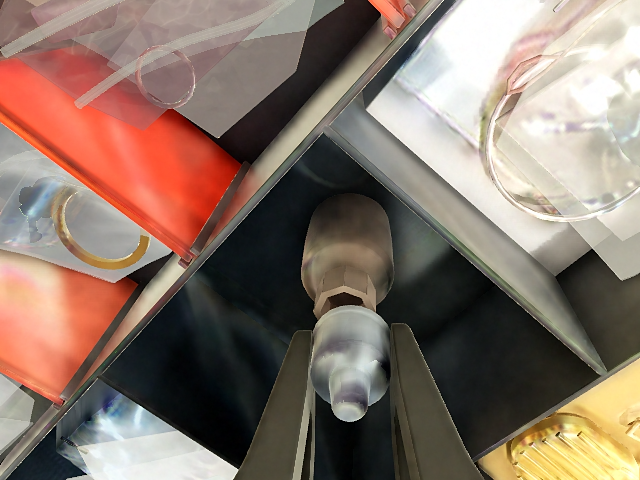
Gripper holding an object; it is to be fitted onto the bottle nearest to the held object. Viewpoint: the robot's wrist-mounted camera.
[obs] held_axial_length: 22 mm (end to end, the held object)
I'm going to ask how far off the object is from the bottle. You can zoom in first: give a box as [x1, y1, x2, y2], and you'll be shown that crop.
[210, 230, 460, 480]
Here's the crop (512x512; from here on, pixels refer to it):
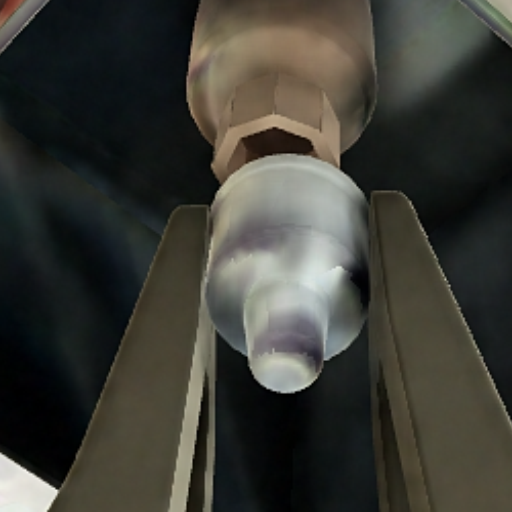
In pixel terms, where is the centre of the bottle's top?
(275, 168)
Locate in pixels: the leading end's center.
(291, 224)
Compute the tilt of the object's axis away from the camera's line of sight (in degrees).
34
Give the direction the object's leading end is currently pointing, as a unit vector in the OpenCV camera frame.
[0.07, -0.40, 0.91]
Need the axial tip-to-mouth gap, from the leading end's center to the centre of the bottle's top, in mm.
1.2
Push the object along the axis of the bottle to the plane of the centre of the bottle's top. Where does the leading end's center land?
(292, 217)
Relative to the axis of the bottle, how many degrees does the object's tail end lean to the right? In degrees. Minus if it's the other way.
1
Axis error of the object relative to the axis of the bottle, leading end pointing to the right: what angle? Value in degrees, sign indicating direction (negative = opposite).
-1
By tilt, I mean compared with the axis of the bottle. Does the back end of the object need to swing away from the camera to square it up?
Yes
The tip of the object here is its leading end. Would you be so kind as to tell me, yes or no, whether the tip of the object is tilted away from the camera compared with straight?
Yes
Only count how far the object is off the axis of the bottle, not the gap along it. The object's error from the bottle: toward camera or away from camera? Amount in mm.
Away from camera, 5.9 mm.
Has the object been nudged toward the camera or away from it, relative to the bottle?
Away from it
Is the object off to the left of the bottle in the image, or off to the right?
It's off to the right.
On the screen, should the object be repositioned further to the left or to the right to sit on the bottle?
It should be repositioned further to the left.
